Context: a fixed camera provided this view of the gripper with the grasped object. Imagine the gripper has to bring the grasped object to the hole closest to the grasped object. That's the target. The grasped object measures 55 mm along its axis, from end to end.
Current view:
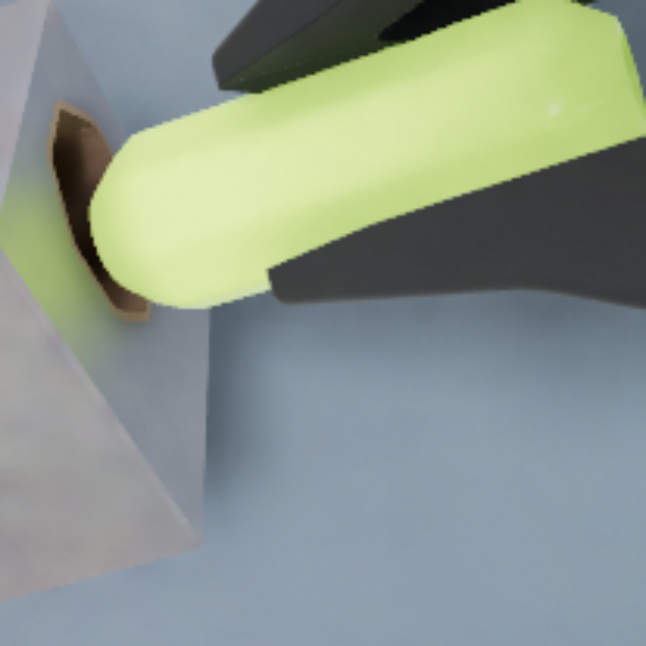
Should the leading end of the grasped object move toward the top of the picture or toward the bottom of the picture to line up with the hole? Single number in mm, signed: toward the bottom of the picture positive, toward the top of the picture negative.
-3.0

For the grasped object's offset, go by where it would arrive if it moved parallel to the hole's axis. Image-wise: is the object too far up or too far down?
Too far down

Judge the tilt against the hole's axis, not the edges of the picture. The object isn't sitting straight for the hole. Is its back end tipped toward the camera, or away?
Toward

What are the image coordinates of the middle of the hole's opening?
(104, 213)

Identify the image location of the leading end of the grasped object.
(120, 239)

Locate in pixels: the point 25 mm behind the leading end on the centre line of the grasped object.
(338, 170)

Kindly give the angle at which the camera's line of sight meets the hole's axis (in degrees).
71

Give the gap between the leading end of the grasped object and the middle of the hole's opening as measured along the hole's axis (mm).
1.4

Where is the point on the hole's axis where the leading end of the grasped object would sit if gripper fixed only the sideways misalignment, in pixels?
(116, 210)

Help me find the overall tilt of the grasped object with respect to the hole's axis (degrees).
10
